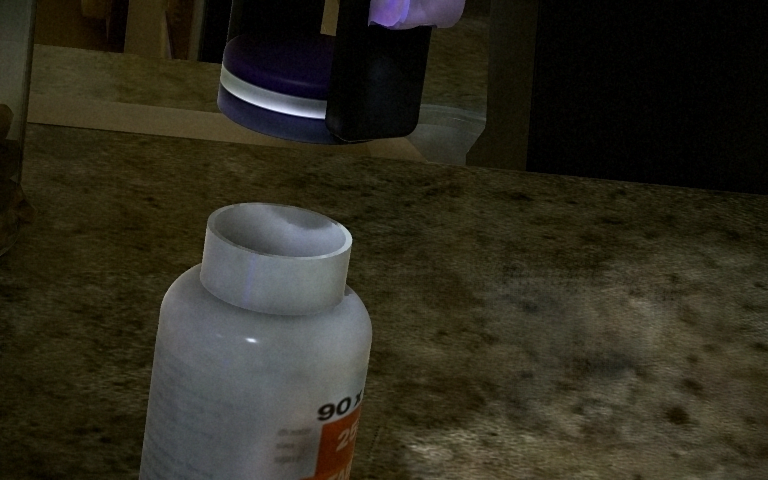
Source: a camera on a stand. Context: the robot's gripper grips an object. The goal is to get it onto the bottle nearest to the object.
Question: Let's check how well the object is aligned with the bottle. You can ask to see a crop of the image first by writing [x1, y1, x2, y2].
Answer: [160, 40, 450, 330]
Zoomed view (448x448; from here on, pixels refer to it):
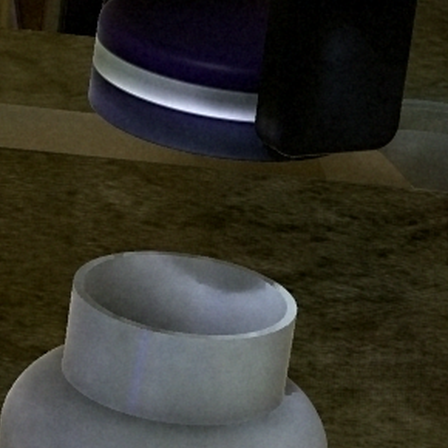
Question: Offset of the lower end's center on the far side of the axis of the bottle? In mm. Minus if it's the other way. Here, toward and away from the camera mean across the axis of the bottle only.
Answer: 1.2
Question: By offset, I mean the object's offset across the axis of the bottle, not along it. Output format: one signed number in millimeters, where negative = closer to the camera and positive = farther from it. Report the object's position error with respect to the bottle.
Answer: 1.2
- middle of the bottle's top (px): x=185, y=293
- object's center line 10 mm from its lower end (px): x=232, y=51
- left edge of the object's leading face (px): x=88, y=96
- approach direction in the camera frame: [-0.15, 0.92, 0.36]
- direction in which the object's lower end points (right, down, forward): [-0.15, 0.92, 0.37]
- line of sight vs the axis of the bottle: 68°
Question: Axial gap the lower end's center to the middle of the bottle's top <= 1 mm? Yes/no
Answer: no
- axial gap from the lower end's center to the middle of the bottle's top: 28.4 mm
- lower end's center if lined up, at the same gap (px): x=211, y=116
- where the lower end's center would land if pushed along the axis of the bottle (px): x=196, y=292
